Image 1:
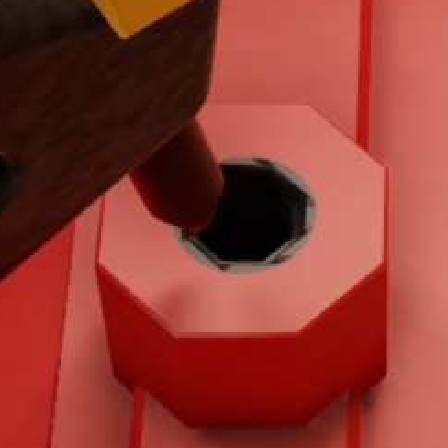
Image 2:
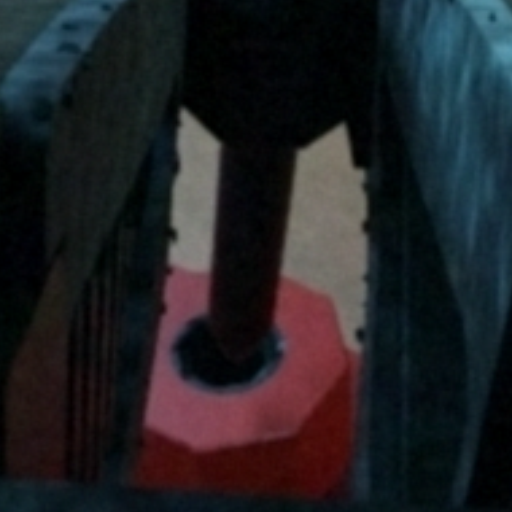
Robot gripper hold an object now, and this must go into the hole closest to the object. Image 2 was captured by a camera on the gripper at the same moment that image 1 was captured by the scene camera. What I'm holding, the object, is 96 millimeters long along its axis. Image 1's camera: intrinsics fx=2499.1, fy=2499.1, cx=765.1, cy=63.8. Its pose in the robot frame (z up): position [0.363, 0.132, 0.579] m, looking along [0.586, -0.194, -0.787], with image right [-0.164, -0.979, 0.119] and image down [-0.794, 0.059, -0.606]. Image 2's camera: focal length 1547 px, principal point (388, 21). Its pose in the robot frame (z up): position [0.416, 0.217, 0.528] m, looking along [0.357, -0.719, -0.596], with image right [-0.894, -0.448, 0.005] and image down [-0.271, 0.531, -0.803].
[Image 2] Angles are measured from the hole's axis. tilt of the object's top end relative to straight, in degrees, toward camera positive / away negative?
+13°
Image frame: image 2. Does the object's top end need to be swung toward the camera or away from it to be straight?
The top end needs to be swung away from the camera.
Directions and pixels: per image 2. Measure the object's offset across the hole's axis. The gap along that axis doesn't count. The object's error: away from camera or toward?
Toward the camera.
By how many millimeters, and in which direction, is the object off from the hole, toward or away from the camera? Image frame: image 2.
4.7 mm toward the camera
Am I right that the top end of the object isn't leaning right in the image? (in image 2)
No
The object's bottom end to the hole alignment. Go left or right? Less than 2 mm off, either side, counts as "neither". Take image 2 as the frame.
neither
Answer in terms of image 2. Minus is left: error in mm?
0.9 mm
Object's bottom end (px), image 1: (197, 216)
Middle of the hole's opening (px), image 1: (244, 214)
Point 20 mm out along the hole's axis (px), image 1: (231, 57)
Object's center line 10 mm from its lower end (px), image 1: (171, 165)
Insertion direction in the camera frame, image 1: [-0.12, 0.61, 0.79]
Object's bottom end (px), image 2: (237, 350)
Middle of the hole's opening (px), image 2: (227, 349)
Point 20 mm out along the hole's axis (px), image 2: (214, 195)
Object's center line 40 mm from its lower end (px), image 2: (267, 70)
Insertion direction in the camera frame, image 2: [0.00, 0.80, 0.60]
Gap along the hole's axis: 5.1 mm
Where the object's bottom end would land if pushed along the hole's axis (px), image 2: (240, 387)
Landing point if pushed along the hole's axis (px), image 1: (201, 253)
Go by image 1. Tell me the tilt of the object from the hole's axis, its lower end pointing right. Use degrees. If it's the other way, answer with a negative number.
8
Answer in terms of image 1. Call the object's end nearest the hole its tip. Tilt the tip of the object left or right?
Left
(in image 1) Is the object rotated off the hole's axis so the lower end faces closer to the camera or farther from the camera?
Farther
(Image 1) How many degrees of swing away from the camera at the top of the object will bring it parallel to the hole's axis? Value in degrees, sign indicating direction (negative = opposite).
11
